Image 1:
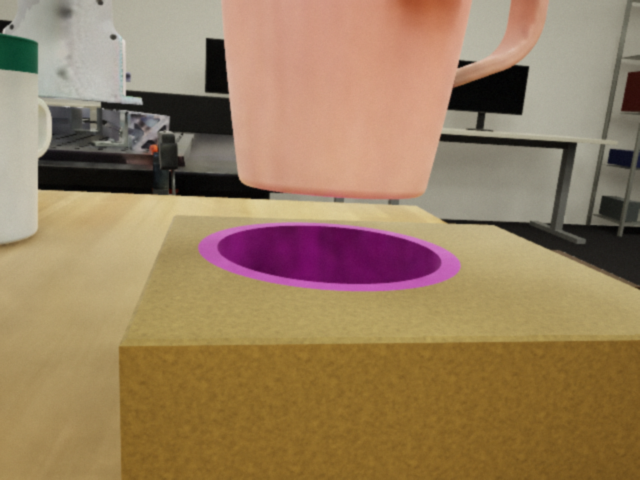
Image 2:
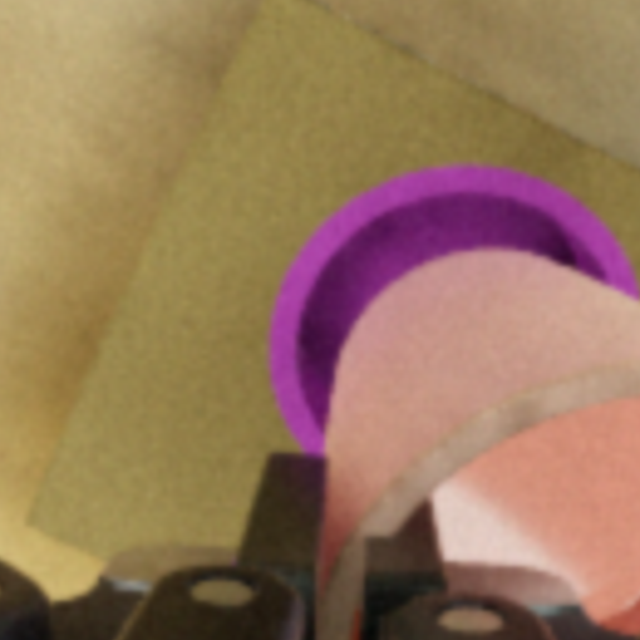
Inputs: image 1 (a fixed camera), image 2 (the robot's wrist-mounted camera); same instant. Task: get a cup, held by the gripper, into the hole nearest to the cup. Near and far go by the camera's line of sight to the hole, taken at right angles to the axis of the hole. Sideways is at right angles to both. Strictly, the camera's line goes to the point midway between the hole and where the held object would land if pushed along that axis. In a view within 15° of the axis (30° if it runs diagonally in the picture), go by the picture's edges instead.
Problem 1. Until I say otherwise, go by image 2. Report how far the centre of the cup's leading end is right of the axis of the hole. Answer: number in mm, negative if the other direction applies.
0.6
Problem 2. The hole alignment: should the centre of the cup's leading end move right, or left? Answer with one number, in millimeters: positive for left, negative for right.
0.6
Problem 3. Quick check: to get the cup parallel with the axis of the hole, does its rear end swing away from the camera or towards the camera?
Towards
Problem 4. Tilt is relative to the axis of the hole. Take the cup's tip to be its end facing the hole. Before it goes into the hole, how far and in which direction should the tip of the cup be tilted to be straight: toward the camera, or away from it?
3° away from the camera
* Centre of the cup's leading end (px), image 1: (331, 189)
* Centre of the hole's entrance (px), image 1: (329, 249)
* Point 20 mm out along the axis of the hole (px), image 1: (334, 173)
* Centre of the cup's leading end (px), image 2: (480, 384)
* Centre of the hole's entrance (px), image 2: (461, 352)
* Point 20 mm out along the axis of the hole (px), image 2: (482, 396)
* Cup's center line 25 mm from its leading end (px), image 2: (520, 456)
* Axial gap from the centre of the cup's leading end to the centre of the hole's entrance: 15.8 mm
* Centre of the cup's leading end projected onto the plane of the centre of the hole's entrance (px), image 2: (464, 350)
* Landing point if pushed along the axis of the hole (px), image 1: (327, 249)
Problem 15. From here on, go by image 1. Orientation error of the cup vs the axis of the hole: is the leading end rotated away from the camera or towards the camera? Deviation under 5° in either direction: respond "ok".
ok
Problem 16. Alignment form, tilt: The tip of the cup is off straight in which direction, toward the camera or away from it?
The tip is off straight by 3° toward the camera.
